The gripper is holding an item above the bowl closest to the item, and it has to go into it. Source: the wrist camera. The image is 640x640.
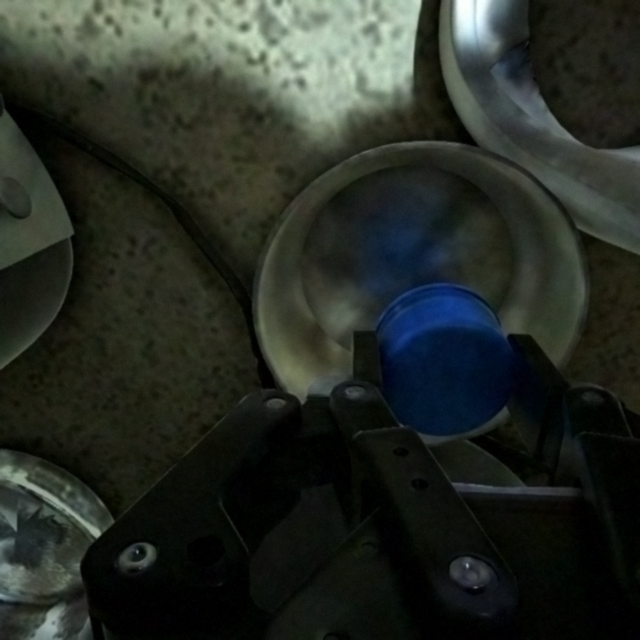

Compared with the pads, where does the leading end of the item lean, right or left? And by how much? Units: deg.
Right, 1°
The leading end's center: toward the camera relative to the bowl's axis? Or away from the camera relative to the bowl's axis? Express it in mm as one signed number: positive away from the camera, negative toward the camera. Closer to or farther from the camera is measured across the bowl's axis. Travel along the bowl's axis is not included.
8.7
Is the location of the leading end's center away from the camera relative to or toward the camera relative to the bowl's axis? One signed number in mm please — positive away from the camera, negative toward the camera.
8.7
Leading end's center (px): [435, 341]
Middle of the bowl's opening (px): [416, 314]
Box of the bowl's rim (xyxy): [258, 148, 583, 444]
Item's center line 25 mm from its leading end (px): [447, 381]
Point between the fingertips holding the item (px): [436, 358]
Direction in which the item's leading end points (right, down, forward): [0.06, -0.43, 0.90]
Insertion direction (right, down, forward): [0.05, -0.42, 0.90]
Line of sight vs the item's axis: 29°
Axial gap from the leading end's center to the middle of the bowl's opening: 5.7 mm
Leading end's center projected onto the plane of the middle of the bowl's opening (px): [433, 334]
